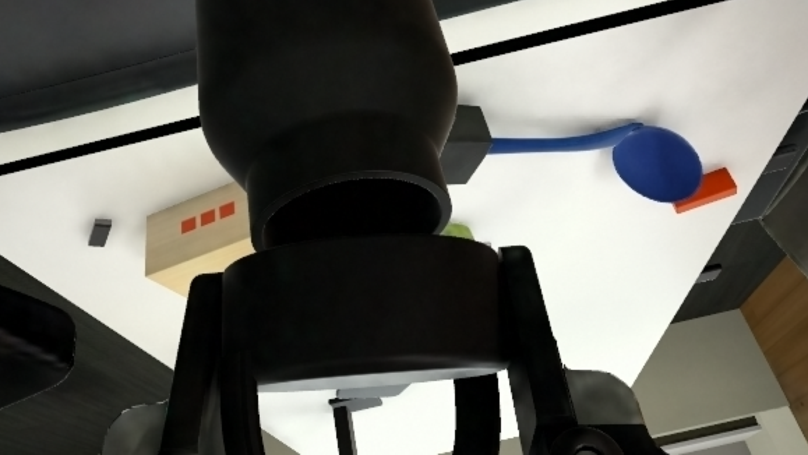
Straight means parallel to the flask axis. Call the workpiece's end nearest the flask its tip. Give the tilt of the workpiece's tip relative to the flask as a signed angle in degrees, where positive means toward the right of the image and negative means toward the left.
+6°
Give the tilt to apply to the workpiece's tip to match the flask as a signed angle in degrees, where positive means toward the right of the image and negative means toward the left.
-6°
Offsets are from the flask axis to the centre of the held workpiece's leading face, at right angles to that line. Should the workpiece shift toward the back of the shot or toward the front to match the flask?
Toward the back
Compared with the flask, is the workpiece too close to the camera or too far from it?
Too close
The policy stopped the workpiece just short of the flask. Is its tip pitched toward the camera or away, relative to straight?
Its tip is pitched toward the camera.
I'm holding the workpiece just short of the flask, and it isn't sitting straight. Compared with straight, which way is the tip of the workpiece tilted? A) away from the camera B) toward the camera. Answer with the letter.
B
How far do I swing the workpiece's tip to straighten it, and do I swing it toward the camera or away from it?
13°, away from the camera
